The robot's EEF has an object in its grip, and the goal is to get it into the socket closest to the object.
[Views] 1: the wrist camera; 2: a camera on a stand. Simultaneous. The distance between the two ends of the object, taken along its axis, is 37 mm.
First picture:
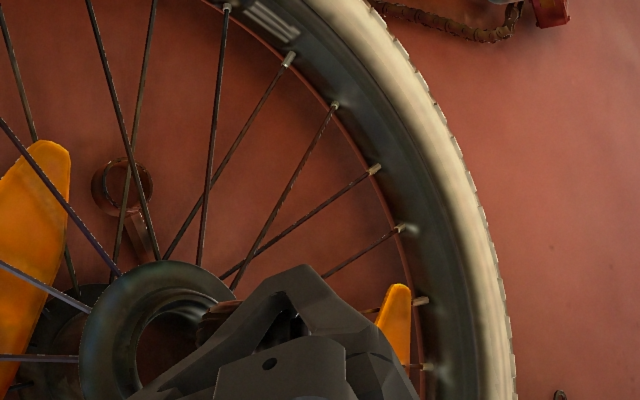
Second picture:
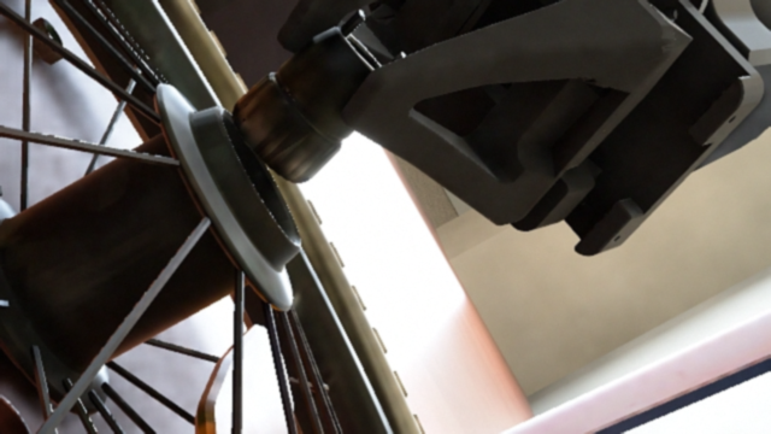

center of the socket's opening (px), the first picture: x=190, y=356
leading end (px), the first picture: x=219, y=343
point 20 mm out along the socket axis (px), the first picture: x=228, y=352
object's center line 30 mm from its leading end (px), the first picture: x=303, y=333
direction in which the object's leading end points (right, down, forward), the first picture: [-0.83, 0.19, 0.52]
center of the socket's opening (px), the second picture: x=261, y=177
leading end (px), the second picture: x=265, y=149
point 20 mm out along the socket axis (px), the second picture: x=337, y=135
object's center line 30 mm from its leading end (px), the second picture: x=361, y=57
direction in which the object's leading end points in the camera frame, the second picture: [-0.72, 0.66, 0.21]
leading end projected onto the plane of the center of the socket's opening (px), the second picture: x=246, y=159
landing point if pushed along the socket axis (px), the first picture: x=210, y=344
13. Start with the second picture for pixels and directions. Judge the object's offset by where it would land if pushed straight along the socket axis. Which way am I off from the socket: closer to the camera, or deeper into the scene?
Closer to the camera.
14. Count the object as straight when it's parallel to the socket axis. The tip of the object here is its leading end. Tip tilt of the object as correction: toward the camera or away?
As correction, the tip should be tilted 8° toward the camera.
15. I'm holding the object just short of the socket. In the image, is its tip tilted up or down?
Down
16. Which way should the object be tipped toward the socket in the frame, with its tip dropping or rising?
rising
